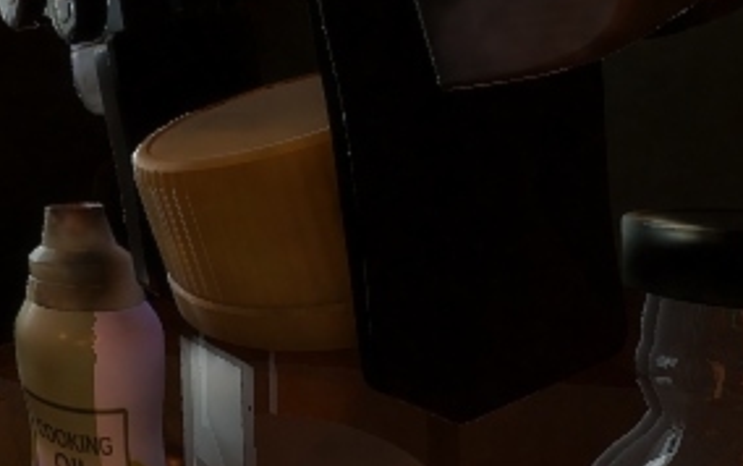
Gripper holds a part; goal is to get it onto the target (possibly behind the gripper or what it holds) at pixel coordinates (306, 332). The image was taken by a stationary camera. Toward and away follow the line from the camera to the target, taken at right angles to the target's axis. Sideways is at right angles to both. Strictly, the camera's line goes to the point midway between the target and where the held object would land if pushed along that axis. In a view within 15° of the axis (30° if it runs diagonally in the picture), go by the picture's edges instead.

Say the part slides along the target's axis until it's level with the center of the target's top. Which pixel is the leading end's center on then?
[323, 327]
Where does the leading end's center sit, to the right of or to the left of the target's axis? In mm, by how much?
Right, 1.7 mm
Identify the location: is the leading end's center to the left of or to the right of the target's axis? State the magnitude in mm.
Right, 1.7 mm
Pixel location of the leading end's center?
[321, 269]
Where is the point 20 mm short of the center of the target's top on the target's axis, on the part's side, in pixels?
[300, 160]
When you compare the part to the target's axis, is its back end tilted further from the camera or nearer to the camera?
Nearer
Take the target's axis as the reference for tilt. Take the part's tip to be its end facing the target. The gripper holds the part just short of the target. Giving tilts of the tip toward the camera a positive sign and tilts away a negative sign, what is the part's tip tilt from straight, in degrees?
-14°
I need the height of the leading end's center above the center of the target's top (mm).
7.0 mm
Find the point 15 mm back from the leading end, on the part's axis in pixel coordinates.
[285, 151]
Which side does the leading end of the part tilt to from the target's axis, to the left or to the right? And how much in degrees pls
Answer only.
Right, 12°
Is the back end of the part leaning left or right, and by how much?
Left, 12°
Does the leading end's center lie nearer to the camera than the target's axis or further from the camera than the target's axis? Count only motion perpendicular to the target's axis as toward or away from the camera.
Further
